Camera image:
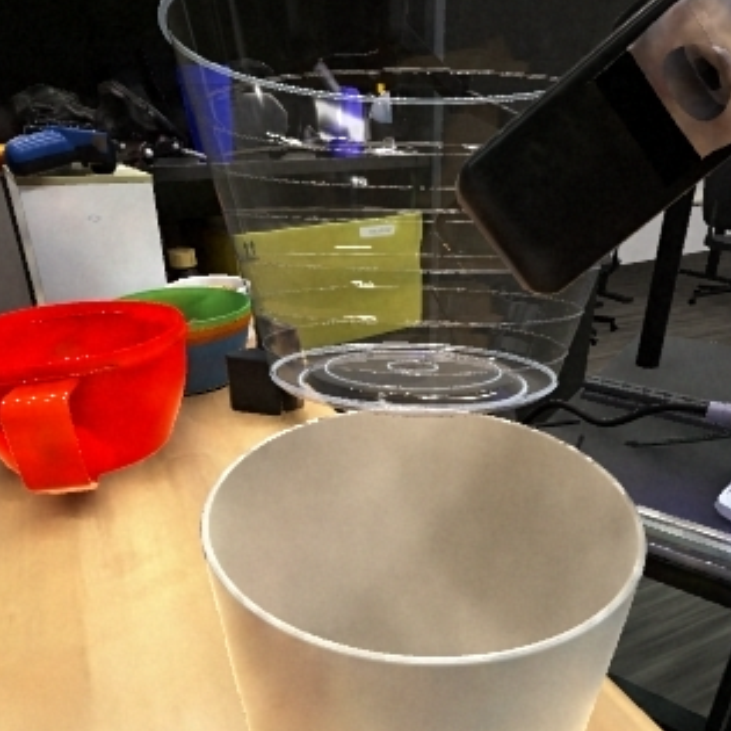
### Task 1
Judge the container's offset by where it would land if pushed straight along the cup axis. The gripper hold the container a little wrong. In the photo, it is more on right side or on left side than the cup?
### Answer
Left side

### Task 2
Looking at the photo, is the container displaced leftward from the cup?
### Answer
Yes

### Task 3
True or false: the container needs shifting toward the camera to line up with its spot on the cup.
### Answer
True

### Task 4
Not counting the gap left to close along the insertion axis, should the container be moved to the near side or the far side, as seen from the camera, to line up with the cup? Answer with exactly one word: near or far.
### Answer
near

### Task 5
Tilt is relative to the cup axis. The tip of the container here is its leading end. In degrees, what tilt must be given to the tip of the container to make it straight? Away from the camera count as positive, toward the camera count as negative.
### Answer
+9°
